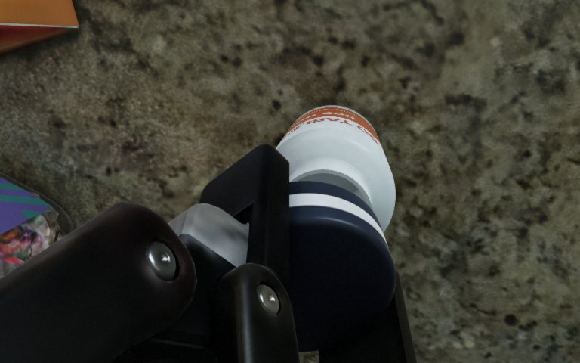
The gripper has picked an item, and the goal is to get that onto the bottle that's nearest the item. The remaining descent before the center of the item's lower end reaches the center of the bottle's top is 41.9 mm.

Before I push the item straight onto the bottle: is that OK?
No. Tilt the item's rear end 12 degrees left and 16 degrees to the near side, pivoting on its leading end. Shift the item 5 mm right and 5 mm to the far side. Then slide it straight on.
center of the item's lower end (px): [300, 250]
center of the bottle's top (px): [323, 217]
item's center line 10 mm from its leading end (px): [304, 279]
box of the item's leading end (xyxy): [216, 179, 382, 309]
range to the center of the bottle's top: 16.1 cm
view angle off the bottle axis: 19 degrees
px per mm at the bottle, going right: 3.1
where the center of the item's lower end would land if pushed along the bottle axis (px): [311, 199]
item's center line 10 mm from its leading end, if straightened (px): [296, 267]
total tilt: 20 degrees
